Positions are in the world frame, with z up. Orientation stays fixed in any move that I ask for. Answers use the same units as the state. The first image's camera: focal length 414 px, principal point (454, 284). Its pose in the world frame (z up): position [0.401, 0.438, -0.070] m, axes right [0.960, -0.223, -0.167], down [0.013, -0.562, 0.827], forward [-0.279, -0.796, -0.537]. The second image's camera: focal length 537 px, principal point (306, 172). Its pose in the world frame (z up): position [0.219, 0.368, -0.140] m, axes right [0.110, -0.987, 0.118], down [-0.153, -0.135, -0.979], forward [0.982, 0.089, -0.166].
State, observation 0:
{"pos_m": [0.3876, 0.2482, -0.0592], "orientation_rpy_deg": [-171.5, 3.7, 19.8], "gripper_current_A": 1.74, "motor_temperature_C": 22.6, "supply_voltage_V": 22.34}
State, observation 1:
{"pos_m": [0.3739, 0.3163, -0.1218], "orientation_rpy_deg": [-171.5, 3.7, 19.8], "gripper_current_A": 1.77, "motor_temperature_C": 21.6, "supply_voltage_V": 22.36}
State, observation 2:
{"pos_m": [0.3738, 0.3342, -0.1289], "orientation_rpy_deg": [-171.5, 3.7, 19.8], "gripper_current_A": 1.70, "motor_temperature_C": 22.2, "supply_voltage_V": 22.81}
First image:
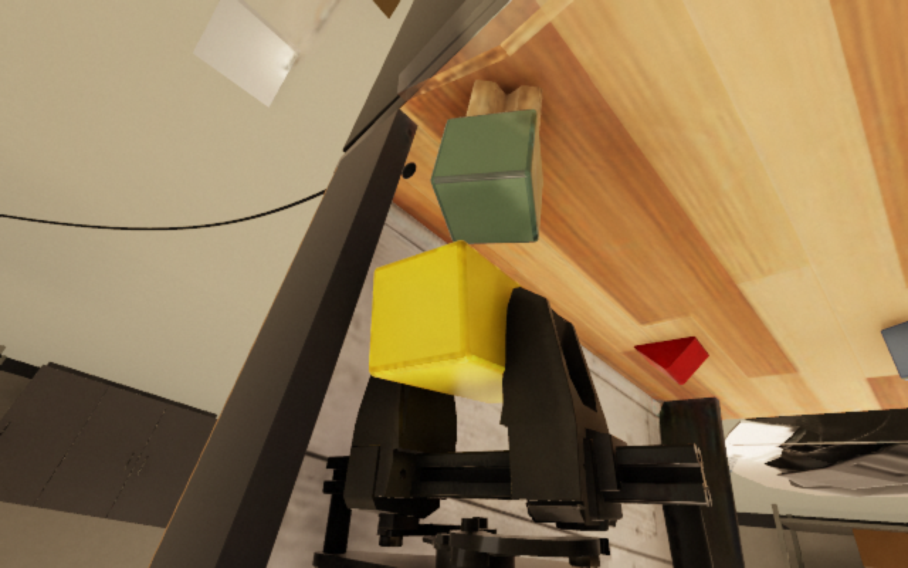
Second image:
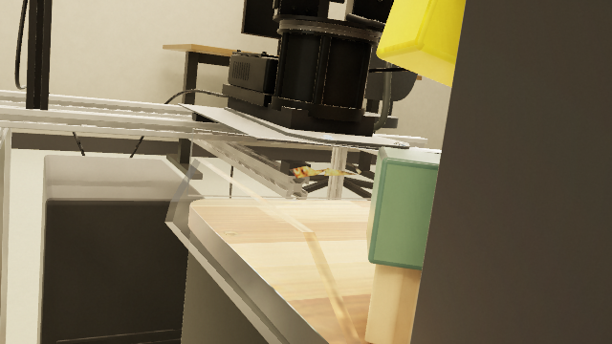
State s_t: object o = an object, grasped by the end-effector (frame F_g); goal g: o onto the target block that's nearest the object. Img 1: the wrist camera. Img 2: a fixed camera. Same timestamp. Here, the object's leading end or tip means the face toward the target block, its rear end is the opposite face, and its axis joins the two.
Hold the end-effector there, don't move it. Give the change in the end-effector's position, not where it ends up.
[0.0000, 0.0000, 0.0000]
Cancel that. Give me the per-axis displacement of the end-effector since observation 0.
[-0.0138, 0.0860, -0.0697]
